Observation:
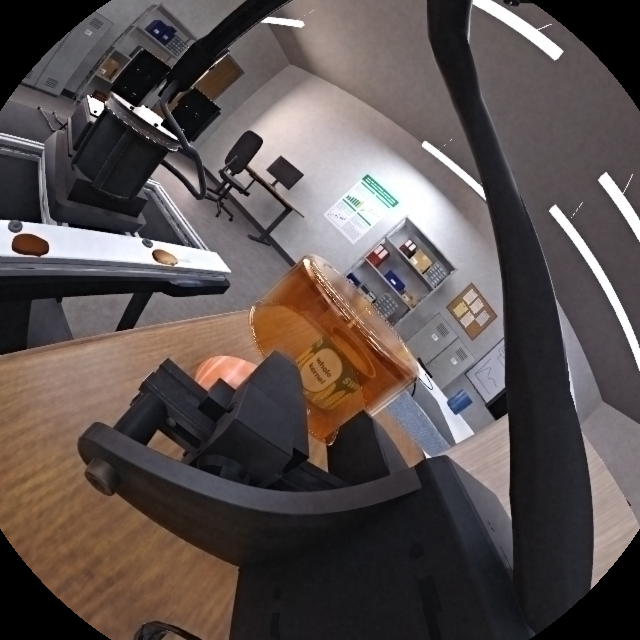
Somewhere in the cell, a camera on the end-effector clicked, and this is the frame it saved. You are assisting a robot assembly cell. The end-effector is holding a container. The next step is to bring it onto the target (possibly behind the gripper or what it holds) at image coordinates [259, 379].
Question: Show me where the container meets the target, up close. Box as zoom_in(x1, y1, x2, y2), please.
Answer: zoom_in(190, 300, 410, 520)
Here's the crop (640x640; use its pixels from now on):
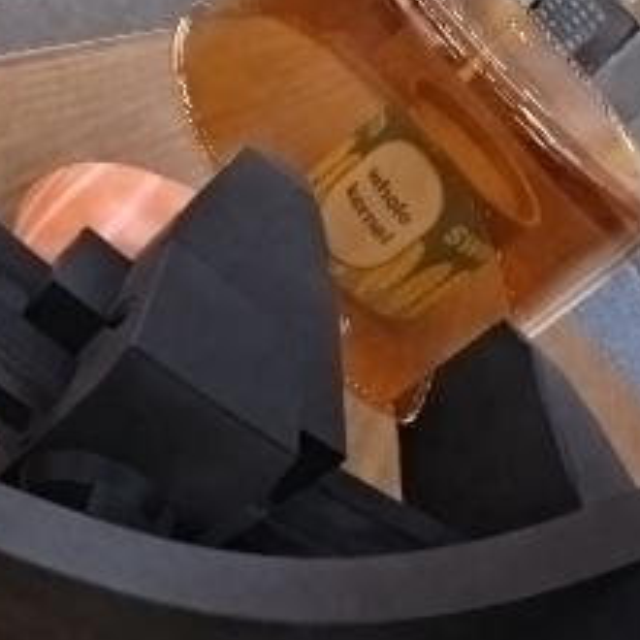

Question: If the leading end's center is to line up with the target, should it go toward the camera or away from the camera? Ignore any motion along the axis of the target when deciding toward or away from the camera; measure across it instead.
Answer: away

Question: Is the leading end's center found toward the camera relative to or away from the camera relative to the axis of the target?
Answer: toward

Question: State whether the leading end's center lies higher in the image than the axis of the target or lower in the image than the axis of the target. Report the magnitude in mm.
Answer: 12 mm lower

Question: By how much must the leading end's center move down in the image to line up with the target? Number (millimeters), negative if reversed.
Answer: -12

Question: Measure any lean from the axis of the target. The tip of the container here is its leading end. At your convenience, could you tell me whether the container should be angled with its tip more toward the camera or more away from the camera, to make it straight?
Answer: Toward

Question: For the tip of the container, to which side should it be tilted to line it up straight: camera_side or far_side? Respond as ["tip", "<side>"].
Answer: ["tip", "camera_side"]
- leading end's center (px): (360, 174)
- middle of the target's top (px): (203, 230)
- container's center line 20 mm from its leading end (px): (441, 103)
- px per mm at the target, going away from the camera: 2.7
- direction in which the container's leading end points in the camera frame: [-0.70, 0.66, 0.28]
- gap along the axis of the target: 35 mm
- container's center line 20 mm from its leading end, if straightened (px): (442, 102)
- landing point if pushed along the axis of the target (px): (237, 279)
